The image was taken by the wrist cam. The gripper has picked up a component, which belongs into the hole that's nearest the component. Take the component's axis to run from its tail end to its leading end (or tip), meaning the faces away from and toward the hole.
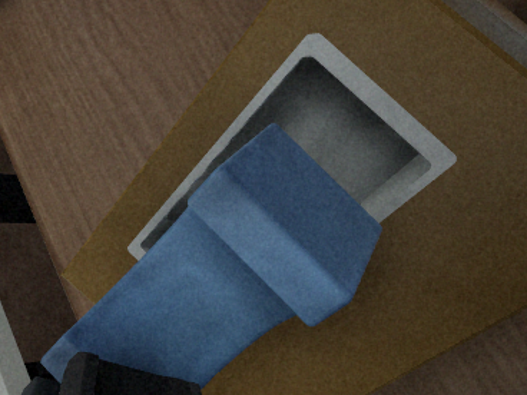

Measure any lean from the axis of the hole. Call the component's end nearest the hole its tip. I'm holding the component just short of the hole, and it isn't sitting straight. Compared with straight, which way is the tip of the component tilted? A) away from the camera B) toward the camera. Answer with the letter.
A
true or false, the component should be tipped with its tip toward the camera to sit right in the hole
true
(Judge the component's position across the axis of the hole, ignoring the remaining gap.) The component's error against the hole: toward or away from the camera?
Away
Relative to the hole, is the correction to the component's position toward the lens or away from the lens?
Toward the lens
